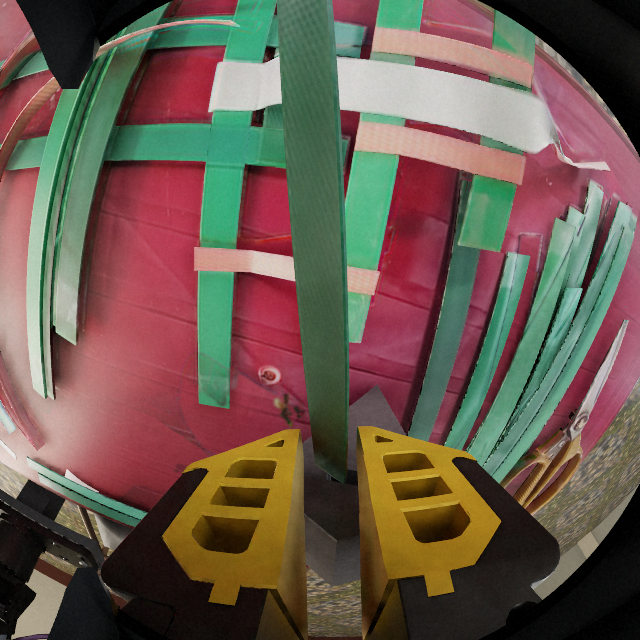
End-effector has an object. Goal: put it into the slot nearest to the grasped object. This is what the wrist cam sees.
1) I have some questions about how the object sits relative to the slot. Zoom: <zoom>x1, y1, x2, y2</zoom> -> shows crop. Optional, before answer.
<zoom>230, 340, 470, 580</zoom>
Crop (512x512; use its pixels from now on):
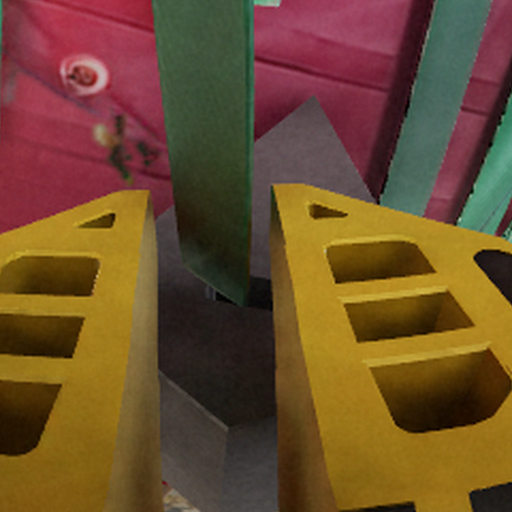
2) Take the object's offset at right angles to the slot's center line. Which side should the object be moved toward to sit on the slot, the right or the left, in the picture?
right
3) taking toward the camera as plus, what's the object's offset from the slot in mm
+4.7 mm
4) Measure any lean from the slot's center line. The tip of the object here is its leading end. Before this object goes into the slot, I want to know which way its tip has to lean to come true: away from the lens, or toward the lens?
Toward the lens
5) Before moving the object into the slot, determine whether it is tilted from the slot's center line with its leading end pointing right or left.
Right
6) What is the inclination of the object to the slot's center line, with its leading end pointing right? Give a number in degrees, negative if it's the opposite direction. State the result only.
4
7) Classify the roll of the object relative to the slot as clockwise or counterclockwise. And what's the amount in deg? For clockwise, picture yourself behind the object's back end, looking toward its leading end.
31° clockwise
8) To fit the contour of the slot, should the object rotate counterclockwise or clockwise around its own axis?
Counterclockwise
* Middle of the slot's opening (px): (265, 293)
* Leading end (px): (214, 285)
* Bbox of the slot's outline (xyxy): [205, 269, 325, 316]
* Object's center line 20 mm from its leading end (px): (206, 203)
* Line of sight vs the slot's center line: 39°
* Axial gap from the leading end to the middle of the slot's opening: 7.0 mm
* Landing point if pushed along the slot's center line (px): (213, 311)
